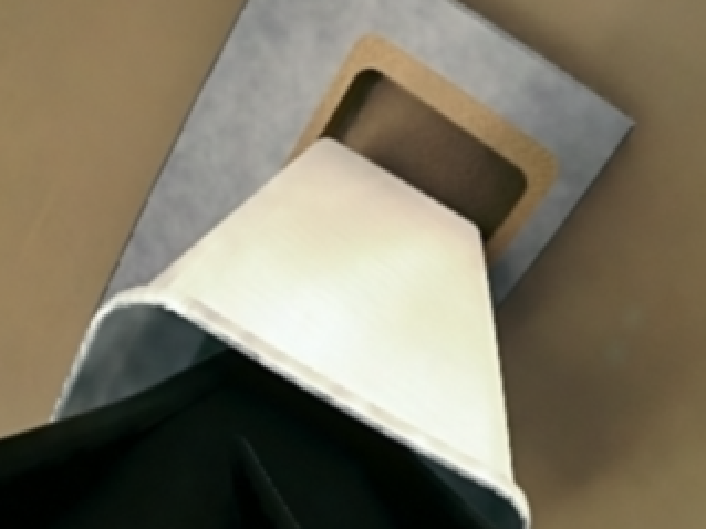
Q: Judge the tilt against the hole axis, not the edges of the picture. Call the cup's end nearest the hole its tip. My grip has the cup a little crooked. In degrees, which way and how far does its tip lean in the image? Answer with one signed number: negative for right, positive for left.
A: 11°
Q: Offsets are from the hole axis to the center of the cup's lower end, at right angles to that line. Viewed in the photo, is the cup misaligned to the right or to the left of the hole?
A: Left
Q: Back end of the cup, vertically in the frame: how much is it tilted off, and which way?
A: 5°, down
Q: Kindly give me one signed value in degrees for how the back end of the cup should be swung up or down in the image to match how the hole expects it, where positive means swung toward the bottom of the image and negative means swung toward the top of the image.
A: -5°
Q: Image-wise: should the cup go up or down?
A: Up
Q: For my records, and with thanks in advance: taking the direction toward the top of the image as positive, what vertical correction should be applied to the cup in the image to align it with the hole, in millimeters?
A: +12.7 mm
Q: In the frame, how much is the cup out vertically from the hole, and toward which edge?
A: 12.7 mm, toward the bottom edge
